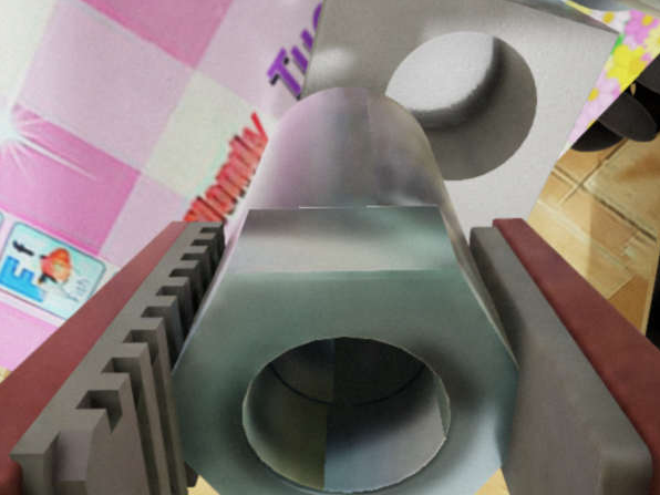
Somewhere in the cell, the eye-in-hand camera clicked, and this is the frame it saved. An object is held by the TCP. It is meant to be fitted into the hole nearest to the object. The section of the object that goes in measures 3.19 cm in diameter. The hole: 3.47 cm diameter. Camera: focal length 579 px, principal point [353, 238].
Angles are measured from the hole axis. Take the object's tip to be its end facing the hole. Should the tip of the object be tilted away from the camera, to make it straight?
No
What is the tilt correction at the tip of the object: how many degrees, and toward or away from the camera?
4° toward the camera
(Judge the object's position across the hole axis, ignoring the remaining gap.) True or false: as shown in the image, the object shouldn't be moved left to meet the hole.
True
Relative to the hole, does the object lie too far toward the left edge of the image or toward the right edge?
It lies too far toward the left edge.
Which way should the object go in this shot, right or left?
It should go right.
